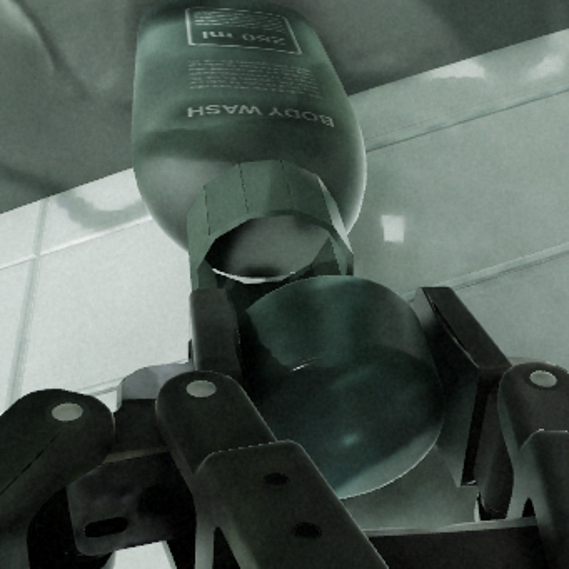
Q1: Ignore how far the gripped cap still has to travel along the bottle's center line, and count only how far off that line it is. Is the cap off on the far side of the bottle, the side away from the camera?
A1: Yes
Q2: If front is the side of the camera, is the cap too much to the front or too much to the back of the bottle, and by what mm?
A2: Too much to the back, 7 mm.
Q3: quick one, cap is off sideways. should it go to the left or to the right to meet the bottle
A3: to the left
